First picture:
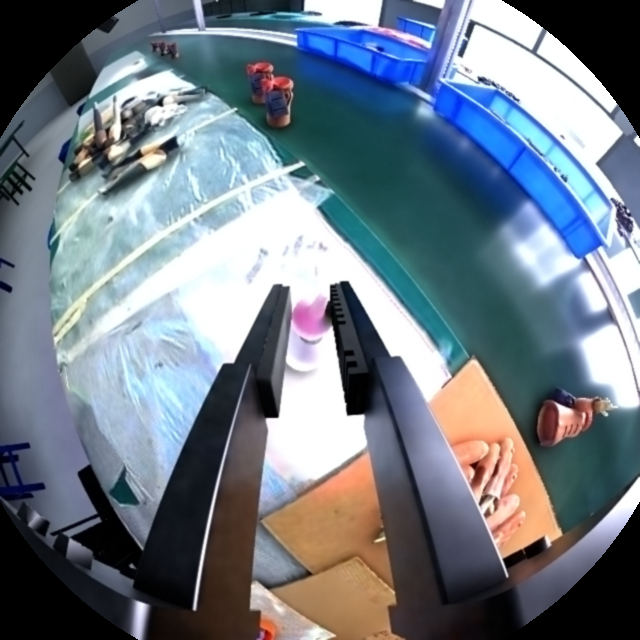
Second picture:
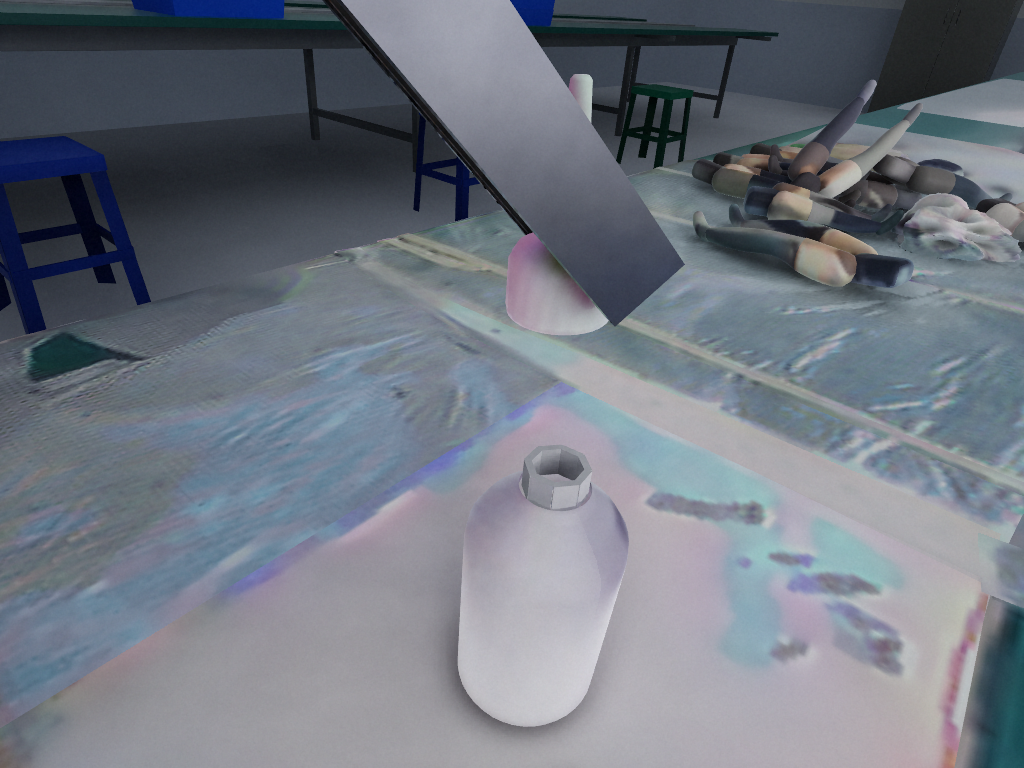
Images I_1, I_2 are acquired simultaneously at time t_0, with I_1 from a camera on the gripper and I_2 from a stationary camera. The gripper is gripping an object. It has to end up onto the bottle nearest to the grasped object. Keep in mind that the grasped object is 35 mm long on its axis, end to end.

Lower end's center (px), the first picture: (311, 320)
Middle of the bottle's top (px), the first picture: (311, 330)
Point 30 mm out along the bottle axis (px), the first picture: (311, 313)
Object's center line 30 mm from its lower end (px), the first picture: (321, 297)
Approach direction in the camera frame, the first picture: [-0.04, 0.28, 0.96]
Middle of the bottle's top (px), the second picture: (557, 464)
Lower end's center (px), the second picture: (557, 313)
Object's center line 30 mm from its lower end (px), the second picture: (577, 115)
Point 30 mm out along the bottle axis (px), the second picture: (578, 319)
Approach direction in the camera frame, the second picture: [-0.07, 0.85, 0.53]
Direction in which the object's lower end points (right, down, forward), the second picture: [-0.04, 0.79, 0.62]
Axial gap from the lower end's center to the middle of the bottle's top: 31.1 mm
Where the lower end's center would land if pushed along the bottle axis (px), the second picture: (539, 465)
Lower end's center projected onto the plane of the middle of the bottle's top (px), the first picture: (310, 336)

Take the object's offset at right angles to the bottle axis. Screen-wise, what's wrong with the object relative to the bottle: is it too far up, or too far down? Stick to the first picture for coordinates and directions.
It's too far down on the screen.

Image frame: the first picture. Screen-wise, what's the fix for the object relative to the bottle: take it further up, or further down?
Take it further up on the screen.

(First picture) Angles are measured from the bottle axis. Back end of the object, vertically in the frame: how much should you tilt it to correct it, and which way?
3°, up

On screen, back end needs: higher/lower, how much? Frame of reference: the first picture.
Higher, 3°

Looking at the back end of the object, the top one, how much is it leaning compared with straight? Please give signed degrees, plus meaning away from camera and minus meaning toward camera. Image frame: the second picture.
-6°
